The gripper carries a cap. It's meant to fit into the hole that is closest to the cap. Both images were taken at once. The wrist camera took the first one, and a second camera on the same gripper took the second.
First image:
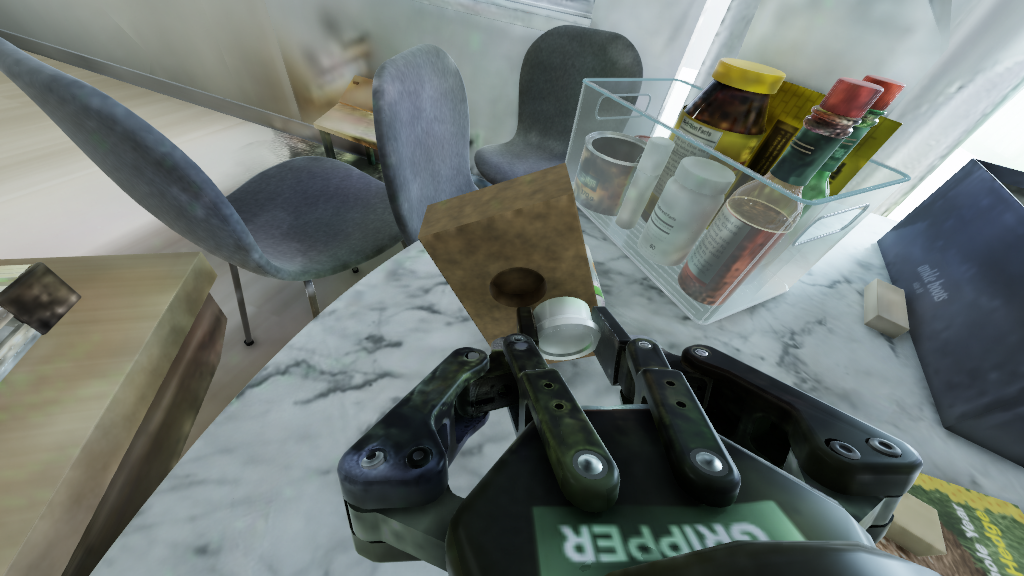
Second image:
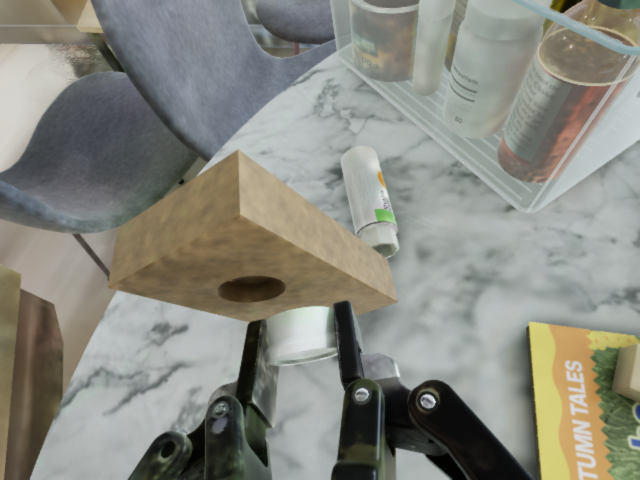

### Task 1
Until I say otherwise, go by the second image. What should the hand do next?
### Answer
Tilt the cap's tail end 3° to the left and 4° toward the viewer, pivoting on its leading end. Move the cap 20 mm to the left and 6 mm away from the viewer. Then push it straight in.
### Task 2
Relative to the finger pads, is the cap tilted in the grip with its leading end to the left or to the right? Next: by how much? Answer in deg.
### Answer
0°
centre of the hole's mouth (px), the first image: (518, 288)
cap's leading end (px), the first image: (560, 314)
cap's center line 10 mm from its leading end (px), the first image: (563, 331)
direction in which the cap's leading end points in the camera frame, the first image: [-0.03, -0.77, 0.64]
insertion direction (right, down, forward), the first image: [-0.01, -0.72, 0.69]
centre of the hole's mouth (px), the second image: (252, 290)
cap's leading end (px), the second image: (300, 316)
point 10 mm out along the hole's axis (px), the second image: (252, 311)
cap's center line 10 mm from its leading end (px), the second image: (304, 340)
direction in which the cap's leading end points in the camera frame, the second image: [-0.17, -0.89, 0.42]
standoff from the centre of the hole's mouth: 16 mm
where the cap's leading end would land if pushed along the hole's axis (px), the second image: (296, 281)
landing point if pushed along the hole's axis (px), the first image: (557, 290)
